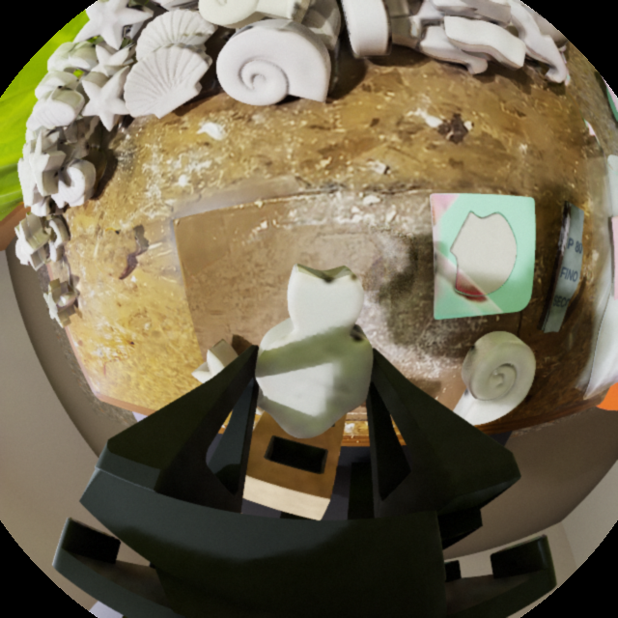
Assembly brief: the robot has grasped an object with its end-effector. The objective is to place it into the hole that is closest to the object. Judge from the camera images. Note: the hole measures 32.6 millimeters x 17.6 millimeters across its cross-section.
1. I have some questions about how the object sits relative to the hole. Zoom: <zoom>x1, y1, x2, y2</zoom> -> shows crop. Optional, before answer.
<zoom>200, 190, 490, 480</zoom>
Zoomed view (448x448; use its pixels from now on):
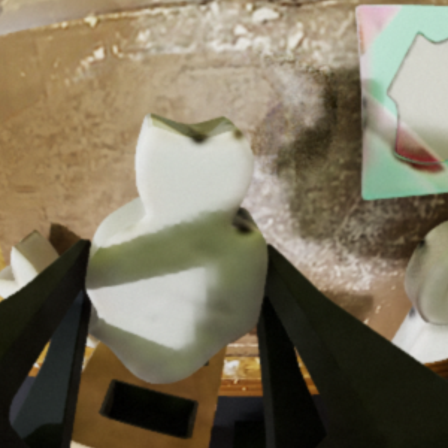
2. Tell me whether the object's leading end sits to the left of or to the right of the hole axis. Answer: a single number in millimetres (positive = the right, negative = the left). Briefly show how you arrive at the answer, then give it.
Leading end at [155, 368], hole at [149, 408]
Gap along the axis ≈ 26.1 mm
Pushed straight in, it lands at [148, 412]
Its miss has a component of 0.4 px to the left
Scale that way ≈ 2.7 px/mm
Offset = 0.4 / 2.7 = 0.1 mm
Answer: -0.1
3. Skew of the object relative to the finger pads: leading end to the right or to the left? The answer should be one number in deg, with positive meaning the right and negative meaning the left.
-7
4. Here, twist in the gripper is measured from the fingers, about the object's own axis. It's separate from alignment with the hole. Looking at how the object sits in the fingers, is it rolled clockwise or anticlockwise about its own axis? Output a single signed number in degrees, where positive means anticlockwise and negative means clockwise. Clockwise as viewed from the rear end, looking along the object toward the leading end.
4
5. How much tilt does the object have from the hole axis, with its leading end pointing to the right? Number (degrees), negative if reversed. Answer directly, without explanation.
-1
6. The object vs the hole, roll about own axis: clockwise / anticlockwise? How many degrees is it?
anticlockwise, 16°
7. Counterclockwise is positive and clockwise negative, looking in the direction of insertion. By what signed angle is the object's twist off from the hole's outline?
+16°
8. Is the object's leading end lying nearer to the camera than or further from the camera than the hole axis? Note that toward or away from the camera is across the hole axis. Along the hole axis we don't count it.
nearer
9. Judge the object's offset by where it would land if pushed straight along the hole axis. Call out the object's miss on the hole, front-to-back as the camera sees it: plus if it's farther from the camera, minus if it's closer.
-1.6 mm
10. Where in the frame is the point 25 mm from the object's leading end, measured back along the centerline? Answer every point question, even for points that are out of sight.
[166, 313]
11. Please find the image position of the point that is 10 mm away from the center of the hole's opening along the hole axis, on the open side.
[152, 393]
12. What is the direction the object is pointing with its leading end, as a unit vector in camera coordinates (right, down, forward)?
[-0.14, 0.91, 0.38]
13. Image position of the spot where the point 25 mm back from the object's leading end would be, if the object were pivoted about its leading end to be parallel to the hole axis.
[165, 313]
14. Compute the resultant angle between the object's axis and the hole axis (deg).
1°
